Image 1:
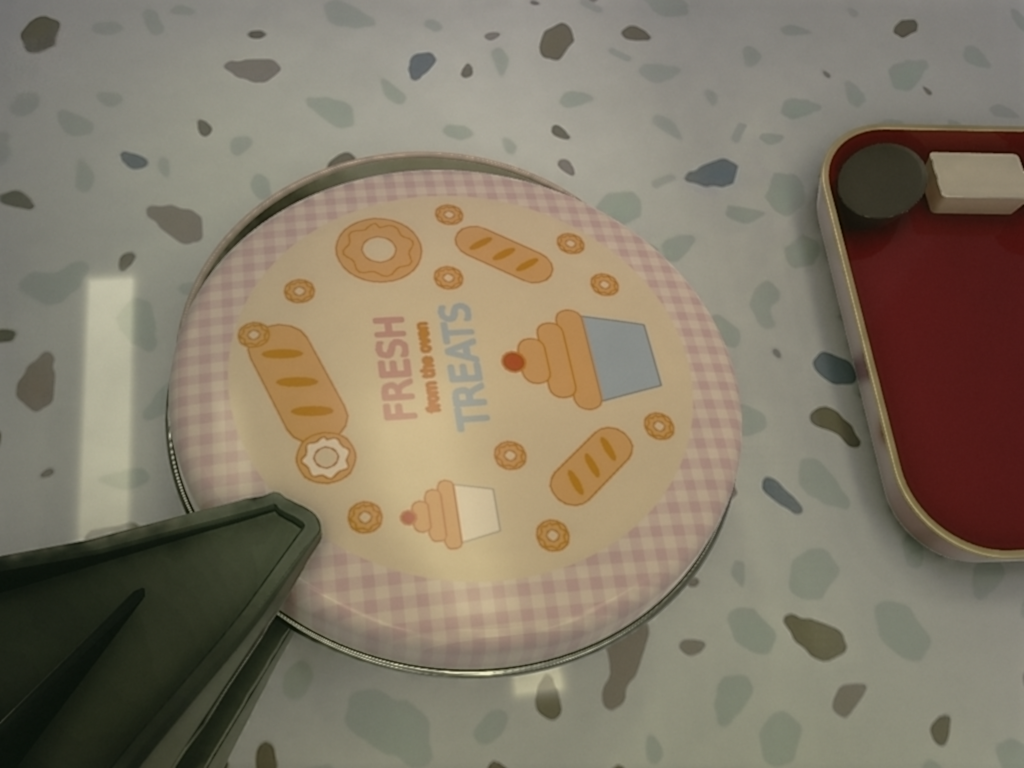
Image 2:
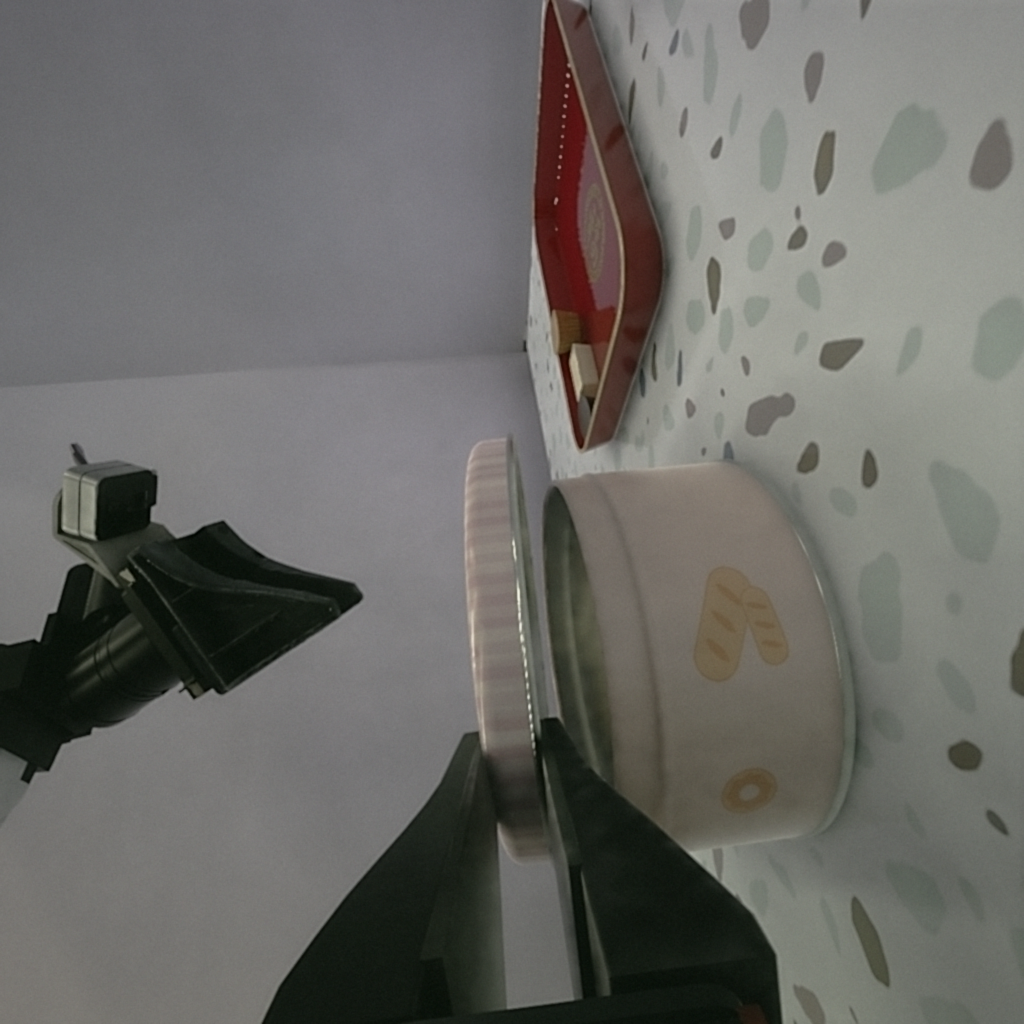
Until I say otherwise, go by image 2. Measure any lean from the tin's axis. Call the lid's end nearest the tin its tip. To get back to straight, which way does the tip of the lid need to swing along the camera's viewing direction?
Away from the camera
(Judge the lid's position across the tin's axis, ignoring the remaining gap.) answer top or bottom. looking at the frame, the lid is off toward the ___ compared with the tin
top
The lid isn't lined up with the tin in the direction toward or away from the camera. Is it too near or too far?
Too near
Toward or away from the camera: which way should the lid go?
Away from the camera
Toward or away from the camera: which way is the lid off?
Toward the camera
